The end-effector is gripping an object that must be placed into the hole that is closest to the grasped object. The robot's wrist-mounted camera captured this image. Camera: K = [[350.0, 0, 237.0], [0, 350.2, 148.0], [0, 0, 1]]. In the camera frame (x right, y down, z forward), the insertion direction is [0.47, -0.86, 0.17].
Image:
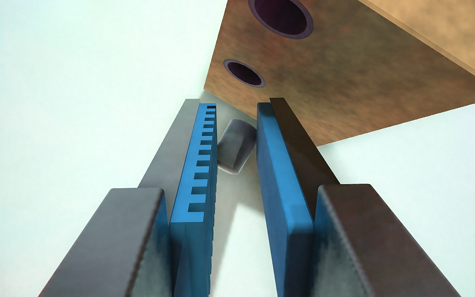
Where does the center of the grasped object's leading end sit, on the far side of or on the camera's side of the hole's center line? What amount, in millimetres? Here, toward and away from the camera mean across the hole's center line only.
far side, 2.2 mm
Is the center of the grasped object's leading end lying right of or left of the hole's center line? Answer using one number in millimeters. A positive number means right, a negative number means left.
6.9
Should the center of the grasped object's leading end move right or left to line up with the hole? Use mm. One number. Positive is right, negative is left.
-6.9
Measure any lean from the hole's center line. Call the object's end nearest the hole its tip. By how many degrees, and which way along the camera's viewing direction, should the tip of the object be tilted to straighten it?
4° toward the camera
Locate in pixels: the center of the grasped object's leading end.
[246, 126]
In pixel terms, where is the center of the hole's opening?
[244, 74]
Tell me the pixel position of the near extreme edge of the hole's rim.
[247, 67]
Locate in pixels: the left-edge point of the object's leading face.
[231, 118]
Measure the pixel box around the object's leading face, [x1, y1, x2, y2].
[231, 117, 261, 135]
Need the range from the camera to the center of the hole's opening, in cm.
9.1 cm
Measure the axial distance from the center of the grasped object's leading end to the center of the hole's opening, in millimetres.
11.2 mm
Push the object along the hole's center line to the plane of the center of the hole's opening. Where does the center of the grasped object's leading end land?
[266, 90]
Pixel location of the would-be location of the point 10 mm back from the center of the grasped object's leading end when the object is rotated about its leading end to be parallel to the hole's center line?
[227, 160]
